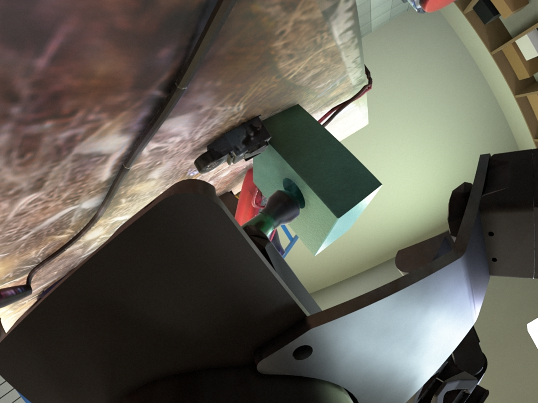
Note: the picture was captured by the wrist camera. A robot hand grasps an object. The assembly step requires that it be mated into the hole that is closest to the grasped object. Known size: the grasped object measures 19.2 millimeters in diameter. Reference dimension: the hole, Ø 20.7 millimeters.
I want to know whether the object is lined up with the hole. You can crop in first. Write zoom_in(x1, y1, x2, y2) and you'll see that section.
zoom_in(230, 150, 330, 250)
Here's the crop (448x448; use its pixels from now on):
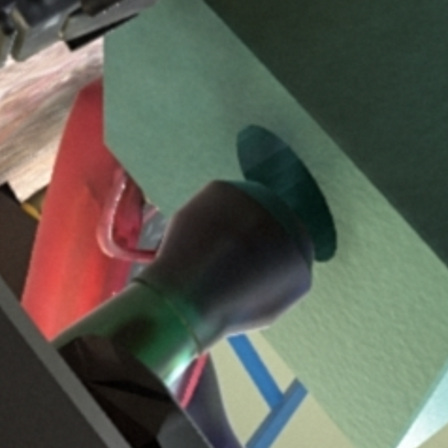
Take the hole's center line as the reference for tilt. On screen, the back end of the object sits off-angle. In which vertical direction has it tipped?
Down
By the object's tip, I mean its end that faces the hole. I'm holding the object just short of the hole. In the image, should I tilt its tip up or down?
Down
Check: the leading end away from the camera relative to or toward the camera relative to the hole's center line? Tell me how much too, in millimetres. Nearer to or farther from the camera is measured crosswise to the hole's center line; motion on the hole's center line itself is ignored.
Toward, 0.3 mm
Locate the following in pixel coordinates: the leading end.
x=276, y=222
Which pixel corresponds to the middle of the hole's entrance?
x=285, y=194
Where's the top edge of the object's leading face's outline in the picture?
x=237, y=175
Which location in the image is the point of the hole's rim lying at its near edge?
x=313, y=175
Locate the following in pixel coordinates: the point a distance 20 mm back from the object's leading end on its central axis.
x=163, y=320
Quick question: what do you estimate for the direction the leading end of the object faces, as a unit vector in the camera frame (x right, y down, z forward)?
[0.73, -0.61, 0.31]
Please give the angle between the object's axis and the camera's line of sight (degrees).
68°
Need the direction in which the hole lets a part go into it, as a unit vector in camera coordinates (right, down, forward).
[0.80, -0.51, 0.31]
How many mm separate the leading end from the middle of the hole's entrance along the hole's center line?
3.3 mm
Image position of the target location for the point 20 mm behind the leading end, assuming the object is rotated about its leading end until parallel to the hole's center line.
x=150, y=303
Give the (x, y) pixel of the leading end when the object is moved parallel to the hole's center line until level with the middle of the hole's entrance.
x=296, y=209
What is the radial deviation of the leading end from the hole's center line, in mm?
2.5 mm
